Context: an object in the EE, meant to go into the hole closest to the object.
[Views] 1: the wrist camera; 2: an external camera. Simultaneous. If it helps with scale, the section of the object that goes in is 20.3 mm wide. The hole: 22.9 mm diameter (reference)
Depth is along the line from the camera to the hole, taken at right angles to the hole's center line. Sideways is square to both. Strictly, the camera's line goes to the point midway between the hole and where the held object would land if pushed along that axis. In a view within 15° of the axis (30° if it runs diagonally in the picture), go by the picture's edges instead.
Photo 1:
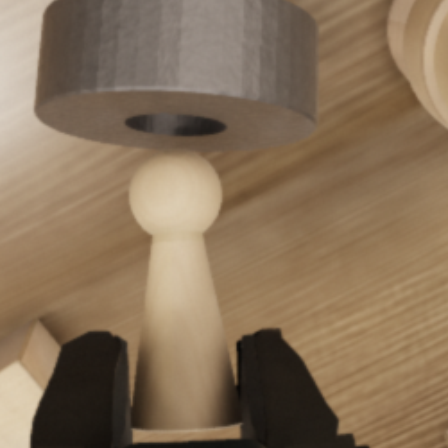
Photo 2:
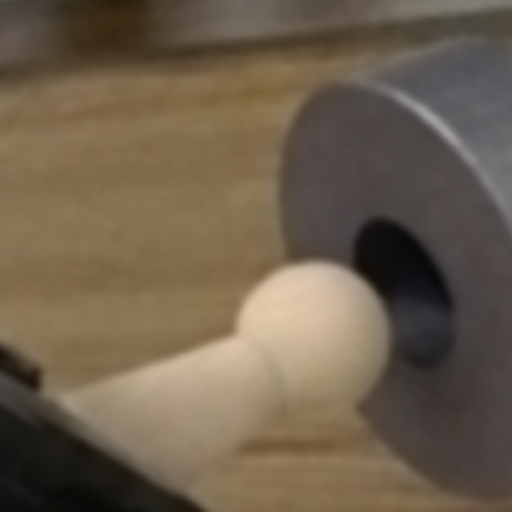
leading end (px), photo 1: [173, 149]
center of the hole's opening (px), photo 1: [175, 125]
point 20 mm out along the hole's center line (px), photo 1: [171, 214]
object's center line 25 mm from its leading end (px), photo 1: [178, 262]
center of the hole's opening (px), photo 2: [402, 294]
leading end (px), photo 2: [369, 306]
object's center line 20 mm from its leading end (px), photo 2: [252, 376]
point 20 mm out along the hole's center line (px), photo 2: [281, 357]
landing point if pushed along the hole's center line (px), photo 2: [401, 290]
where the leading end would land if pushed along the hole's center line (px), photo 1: [174, 124]
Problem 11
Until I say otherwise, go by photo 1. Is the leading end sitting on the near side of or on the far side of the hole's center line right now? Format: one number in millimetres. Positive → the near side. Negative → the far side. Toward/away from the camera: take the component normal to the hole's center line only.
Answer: +1
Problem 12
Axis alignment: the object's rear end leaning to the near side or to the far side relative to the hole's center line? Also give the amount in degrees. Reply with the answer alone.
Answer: near side, 0.9 degrees
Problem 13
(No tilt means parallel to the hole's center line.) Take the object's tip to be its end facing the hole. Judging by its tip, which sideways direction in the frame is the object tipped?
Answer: Left
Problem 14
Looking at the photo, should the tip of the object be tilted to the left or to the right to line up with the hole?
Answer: To the right.
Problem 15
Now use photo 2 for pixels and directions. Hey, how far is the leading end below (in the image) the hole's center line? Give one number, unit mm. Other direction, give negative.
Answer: -1
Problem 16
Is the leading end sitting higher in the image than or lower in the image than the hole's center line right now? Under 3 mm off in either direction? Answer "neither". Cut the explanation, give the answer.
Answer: neither
